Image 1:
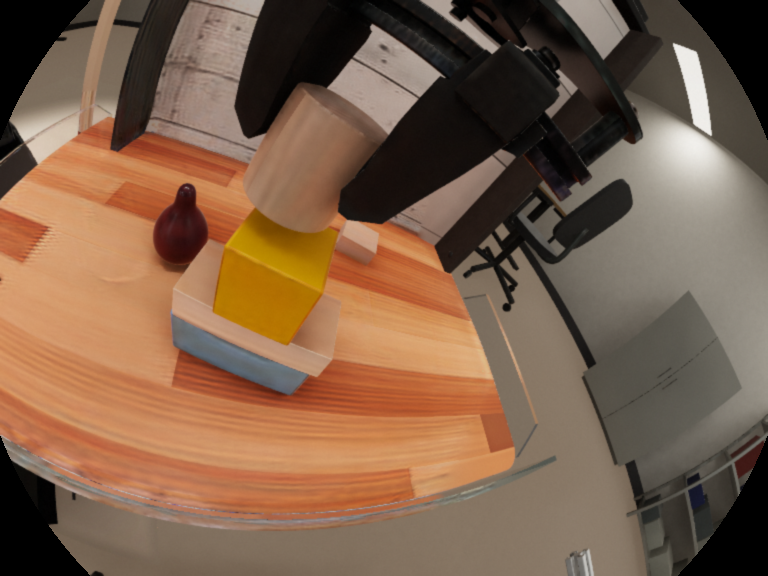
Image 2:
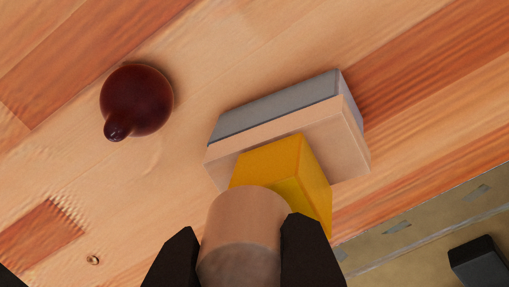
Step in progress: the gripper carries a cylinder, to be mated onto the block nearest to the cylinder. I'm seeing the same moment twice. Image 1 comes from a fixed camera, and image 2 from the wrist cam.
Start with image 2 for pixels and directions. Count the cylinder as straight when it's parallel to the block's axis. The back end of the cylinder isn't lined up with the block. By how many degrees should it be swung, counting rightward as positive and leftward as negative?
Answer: -5°
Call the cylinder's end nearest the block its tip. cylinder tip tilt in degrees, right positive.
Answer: -5
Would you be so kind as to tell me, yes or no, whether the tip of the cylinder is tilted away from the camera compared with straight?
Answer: Yes
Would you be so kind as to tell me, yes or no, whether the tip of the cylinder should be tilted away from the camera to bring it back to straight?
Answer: No
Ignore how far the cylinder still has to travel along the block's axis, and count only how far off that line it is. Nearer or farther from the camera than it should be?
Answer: nearer
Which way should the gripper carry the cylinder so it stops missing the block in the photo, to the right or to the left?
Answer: It should carry it to the right.
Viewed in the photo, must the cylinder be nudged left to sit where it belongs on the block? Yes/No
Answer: No
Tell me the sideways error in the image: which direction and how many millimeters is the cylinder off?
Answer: Left, 9.0 mm
